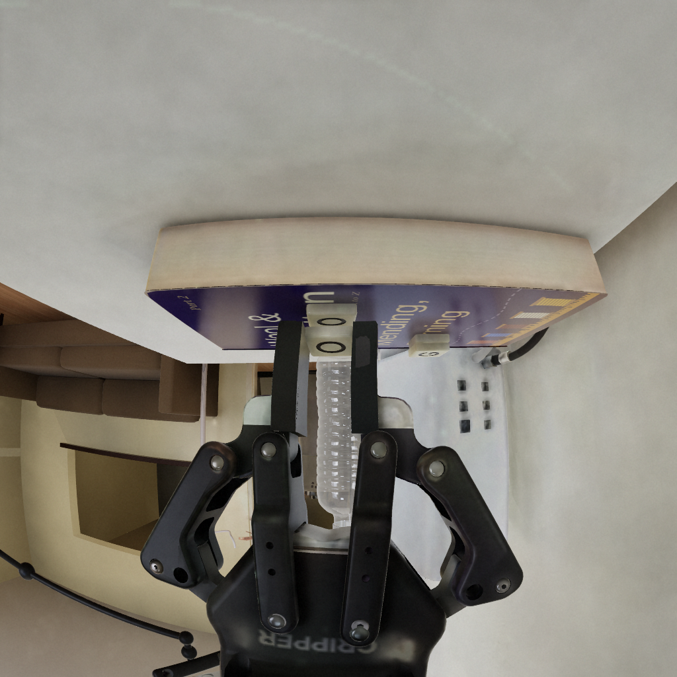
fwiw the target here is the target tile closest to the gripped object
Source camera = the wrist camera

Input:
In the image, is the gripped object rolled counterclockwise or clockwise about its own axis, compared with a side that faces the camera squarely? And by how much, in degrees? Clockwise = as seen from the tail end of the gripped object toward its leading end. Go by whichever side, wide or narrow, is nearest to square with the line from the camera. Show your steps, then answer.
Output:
Across its leading end, its midline runs from [307, 337] to [355, 336]
Square to the camera, that would run from [307, 336] to [355, 338]
So it's rolled about 8° counterclockwise
So: 8° counterclockwise
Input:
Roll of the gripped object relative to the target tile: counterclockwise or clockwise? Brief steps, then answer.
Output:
Across its leading end, its midline runs from [307, 337] to [355, 336]
Matched to the target tile, that would run from [307, 336] to [355, 338]
So it's rolled about 8° counterclockwise
So: Counterclockwise
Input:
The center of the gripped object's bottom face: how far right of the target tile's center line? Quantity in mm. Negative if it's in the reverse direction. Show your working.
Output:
Leading end at [331, 337], target tile at [331, 321]
Gap along the axis ≈ 6.5 mm
Pushed straight on, it lands at [331, 321]
Its miss has a component of 0.3 px left
Scale that way ≈ 2.5 px/mm
Offset = 0.3 / 2.5 = 0.1 mm
So: -0.1
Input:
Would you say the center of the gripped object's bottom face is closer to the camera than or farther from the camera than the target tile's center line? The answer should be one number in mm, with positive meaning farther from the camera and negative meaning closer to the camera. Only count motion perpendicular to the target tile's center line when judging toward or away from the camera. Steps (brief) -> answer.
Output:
Leading end at [331, 337], target tile at [331, 321]
Gap along the axis ≈ 6.5 mm
Pushed straight on, it lands at [331, 321]
Its miss has a component of 0.1 px closer to the camera
Scale that way ≈ 0.71 px/mm
Offset = 0.1 / 0.71 = 0.1 mm
So: -0.1
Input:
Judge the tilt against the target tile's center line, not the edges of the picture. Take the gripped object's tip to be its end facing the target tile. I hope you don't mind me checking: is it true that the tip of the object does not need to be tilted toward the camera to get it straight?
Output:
No
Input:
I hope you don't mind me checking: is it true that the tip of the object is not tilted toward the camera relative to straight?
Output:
Yes
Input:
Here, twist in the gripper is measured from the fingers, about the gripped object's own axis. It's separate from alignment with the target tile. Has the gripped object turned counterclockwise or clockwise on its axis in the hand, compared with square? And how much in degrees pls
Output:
2° counterclockwise
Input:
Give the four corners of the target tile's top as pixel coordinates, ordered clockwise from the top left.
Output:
[305, 314], [357, 314], [354, 328], [308, 328]
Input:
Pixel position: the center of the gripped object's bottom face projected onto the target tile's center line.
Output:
[331, 337]
